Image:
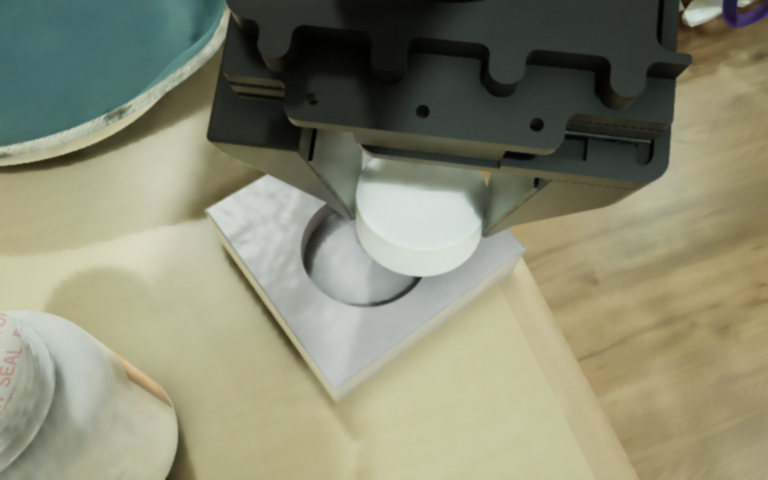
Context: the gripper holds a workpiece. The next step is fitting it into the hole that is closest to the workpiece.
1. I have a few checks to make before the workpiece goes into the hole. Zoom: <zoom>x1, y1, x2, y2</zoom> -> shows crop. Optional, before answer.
<zoom>220, 50, 630, 460</zoom>
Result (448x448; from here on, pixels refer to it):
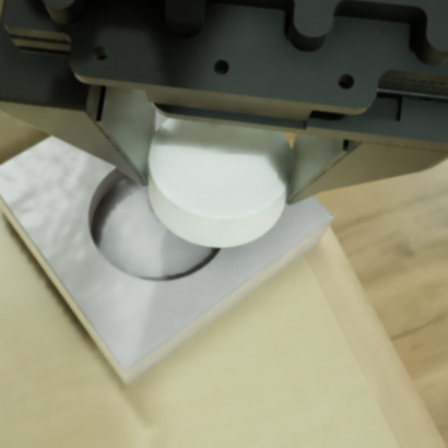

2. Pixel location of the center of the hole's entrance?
[159, 214]

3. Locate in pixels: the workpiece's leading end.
[217, 188]

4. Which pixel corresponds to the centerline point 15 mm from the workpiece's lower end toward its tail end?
[220, 159]

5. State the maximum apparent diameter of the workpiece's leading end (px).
137 px

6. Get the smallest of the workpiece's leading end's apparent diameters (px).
112 px

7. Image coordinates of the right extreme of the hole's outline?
[229, 221]

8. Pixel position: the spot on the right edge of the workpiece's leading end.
[285, 193]

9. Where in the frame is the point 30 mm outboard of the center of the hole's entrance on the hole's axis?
[159, 166]

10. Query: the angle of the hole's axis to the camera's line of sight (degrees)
27.2 deg

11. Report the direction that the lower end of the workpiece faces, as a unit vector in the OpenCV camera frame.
[-0.01, 0.54, 0.84]

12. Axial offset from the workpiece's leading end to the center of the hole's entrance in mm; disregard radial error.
8.3 mm

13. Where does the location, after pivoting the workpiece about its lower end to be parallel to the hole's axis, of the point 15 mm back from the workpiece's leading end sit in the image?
[221, 163]

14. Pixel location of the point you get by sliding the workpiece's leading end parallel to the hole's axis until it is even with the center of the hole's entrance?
[214, 200]

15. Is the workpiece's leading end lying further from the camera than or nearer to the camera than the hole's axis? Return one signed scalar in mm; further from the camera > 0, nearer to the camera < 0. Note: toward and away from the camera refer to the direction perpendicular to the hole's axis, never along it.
7.5

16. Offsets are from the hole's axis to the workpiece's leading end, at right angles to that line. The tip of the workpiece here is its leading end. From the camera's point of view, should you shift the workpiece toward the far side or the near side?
The near side

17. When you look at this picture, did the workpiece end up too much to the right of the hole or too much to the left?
right

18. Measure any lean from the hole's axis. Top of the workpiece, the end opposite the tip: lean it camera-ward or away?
Camera-ward

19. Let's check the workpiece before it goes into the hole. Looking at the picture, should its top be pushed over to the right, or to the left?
Right
